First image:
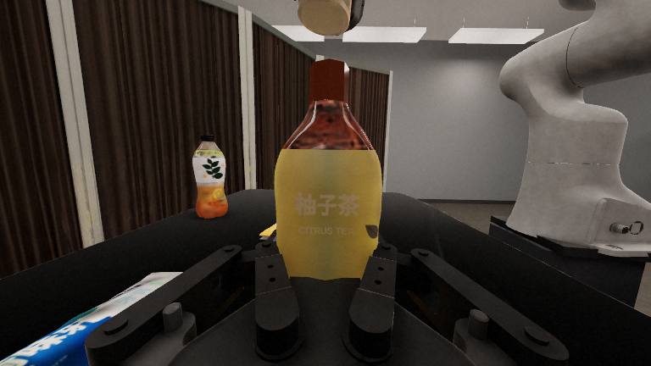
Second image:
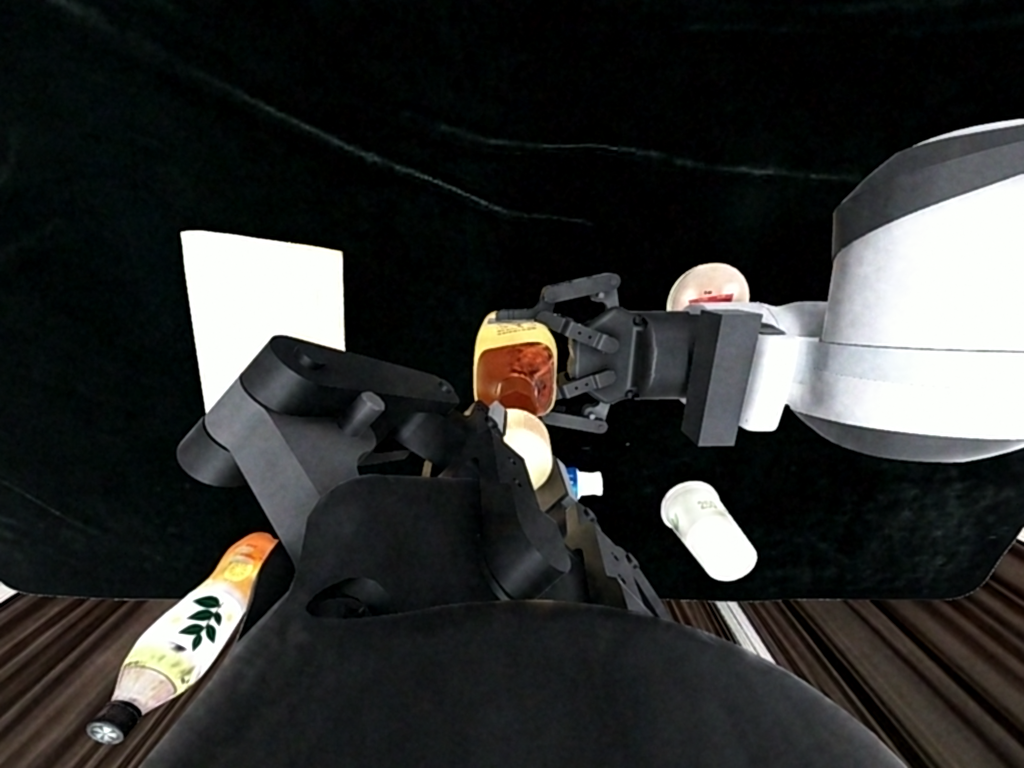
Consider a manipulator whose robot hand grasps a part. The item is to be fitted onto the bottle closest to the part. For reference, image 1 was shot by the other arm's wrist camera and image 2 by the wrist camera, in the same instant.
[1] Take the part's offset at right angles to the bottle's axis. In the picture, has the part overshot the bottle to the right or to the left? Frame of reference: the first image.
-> It has overshot to the left.

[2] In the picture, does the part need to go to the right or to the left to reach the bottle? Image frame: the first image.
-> It needs to go to the right.

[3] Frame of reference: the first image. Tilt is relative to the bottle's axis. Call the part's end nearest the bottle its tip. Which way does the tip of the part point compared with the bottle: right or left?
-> Left
